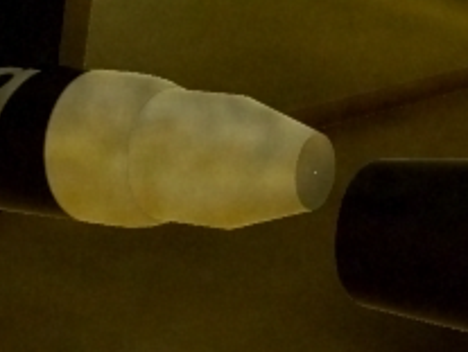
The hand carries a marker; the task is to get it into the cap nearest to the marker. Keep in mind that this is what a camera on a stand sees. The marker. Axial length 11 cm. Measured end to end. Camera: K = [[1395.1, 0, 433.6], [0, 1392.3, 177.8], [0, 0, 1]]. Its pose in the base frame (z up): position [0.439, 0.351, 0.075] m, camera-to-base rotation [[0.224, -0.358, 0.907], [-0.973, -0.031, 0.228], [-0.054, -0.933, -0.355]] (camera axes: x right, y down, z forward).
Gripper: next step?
Shift the marker 5.5 mm toward the bottom of the picture and 2.2 mm further from the camera. Then slide it straight in.
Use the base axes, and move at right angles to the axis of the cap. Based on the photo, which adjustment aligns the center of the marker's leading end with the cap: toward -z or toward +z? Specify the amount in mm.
5.9 mm -z
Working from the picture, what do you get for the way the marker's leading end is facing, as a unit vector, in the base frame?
[-0.23, -0.97, 0.01]
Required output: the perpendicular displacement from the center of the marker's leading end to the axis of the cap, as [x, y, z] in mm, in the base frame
[-0.3, 0.0, -5.9]
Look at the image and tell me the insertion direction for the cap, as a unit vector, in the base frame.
[-0.20, -0.98, 0.01]
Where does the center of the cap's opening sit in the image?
(372, 231)
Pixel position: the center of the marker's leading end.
(315, 171)
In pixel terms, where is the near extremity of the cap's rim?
(338, 229)
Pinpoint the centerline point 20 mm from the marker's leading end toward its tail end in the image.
(159, 153)
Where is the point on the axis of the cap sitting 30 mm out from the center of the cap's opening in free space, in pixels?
(133, 202)
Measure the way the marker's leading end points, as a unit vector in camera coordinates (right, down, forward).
[0.89, 0.10, -0.43]
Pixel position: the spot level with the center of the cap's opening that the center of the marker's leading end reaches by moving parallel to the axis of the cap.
(368, 177)
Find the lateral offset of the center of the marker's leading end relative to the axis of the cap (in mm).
5.9
